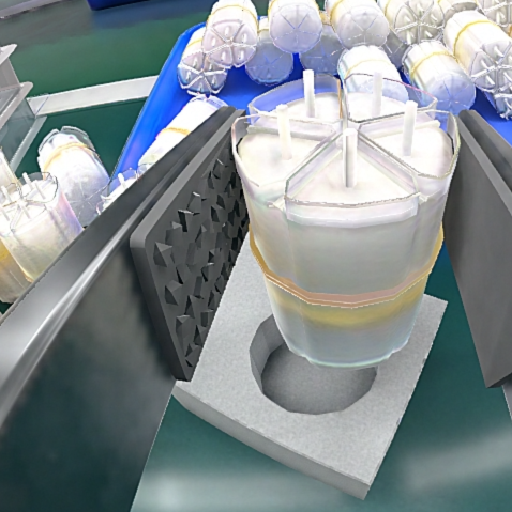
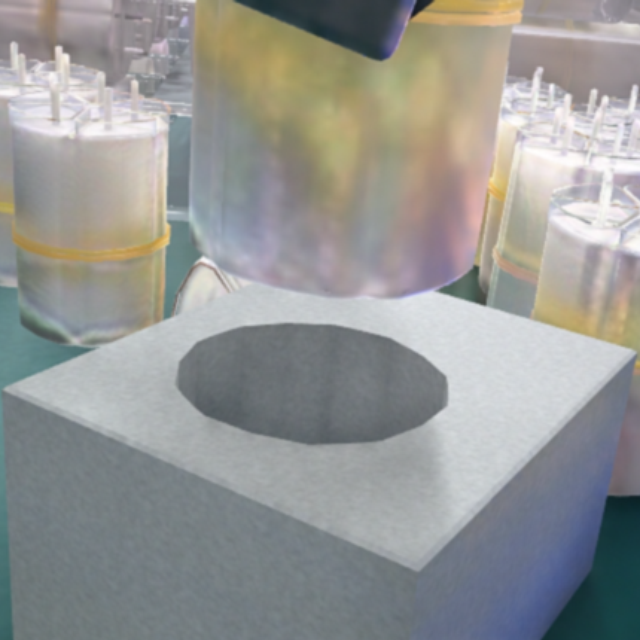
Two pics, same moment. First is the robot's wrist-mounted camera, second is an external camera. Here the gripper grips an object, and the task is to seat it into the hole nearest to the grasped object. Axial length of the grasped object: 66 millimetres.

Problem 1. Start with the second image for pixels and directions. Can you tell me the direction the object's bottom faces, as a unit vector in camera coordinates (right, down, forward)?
[-0.10, 0.92, 0.38]

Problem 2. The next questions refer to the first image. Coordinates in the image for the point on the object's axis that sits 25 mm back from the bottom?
[345, 251]

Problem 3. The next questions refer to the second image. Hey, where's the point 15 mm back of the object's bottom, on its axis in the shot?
[342, 142]

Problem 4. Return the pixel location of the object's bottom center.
[331, 251]

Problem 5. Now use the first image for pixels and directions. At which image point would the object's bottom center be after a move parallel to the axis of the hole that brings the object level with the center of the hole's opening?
[345, 347]

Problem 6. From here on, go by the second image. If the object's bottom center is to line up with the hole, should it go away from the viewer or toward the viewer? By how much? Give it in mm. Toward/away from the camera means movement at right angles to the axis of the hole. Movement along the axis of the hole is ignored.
away, 10 mm

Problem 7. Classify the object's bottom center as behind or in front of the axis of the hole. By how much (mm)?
in front, 10 mm

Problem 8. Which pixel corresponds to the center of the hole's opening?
[313, 376]

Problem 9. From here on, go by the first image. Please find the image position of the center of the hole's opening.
[314, 353]

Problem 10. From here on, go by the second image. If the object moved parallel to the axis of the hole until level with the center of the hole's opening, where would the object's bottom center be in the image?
[318, 406]

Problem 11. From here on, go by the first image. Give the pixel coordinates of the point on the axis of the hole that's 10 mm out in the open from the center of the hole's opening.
[312, 339]

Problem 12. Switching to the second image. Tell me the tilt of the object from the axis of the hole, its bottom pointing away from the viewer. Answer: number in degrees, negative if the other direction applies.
0

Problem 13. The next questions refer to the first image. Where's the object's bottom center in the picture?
[345, 309]

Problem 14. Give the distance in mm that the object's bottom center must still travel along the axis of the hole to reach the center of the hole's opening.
23 mm

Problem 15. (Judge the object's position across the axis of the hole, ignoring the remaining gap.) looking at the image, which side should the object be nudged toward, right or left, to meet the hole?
left

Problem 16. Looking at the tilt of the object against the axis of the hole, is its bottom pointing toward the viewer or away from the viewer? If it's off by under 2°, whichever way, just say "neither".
neither
